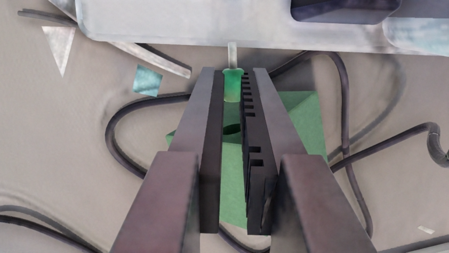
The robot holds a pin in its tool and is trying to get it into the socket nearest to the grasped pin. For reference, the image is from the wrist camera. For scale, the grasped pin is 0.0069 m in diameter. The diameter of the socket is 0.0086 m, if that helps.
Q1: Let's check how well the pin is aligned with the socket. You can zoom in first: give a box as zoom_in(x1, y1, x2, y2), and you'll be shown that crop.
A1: zoom_in(180, 20, 320, 160)
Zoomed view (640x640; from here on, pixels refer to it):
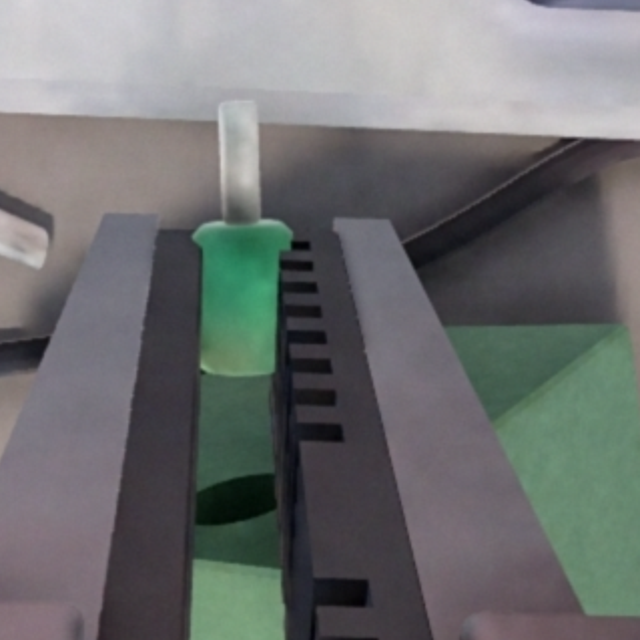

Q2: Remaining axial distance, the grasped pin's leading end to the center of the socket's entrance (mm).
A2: 10.0 mm

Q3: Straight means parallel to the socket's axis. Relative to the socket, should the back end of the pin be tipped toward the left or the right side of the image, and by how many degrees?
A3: Toward the left side, 11 degrees

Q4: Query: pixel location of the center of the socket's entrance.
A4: [238, 498]

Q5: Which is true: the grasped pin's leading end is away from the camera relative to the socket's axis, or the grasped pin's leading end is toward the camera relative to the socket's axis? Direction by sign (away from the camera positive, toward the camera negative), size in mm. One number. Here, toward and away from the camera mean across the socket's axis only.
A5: -3.3

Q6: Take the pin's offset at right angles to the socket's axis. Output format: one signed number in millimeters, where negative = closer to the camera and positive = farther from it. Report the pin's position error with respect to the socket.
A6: -3.3

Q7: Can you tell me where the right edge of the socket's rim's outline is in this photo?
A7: [299, 483]

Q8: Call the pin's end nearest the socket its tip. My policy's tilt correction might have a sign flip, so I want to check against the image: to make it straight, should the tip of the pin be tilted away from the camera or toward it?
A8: The tip should be tilted away from the camera.

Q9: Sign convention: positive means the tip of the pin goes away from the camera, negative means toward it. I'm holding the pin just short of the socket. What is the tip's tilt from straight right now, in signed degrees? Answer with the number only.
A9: -3

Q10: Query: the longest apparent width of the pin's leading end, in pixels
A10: 107 px

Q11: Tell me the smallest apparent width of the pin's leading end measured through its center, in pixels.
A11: 22 px

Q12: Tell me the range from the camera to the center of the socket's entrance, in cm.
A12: 10.1 cm

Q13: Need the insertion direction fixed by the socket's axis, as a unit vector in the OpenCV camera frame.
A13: [0.24, 0.91, 0.34]

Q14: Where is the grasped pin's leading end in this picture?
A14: [246, 366]

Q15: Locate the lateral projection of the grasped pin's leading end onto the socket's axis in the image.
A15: [204, 362]
